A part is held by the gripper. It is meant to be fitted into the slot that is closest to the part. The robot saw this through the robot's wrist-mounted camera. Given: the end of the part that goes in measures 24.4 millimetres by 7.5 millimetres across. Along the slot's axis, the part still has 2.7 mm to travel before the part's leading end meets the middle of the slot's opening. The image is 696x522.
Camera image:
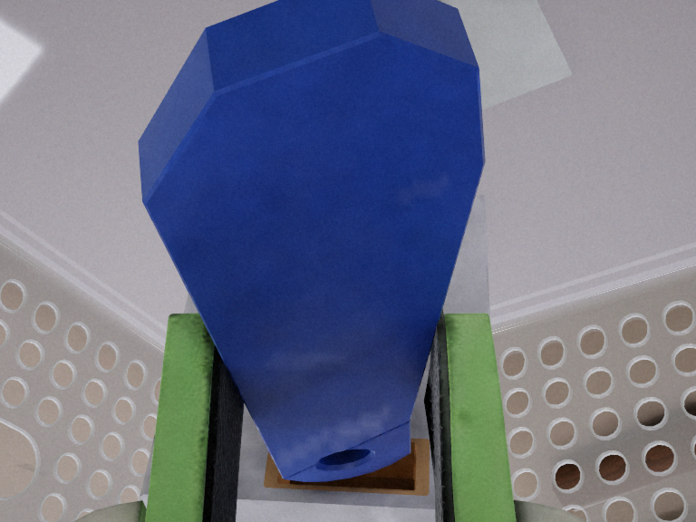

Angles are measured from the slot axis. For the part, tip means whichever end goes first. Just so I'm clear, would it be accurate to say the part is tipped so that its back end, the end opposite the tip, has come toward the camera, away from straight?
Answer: Yes
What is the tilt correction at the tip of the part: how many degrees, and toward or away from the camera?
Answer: 8° toward the camera
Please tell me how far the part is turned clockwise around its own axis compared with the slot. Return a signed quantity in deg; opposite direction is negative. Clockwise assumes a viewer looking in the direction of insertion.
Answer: -14
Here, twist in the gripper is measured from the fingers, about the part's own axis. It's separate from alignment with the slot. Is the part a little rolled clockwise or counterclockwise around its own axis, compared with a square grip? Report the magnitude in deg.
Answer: 10° counterclockwise
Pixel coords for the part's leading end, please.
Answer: [344, 460]
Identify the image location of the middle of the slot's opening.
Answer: [347, 462]
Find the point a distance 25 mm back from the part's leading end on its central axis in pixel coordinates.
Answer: [339, 415]
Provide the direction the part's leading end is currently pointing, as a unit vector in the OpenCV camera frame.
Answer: [0.03, 0.51, 0.86]
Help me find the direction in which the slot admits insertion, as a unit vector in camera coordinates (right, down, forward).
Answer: [0.04, 0.63, 0.78]
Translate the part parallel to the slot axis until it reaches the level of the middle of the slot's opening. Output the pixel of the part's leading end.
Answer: [345, 466]
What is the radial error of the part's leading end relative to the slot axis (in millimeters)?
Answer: 0.8
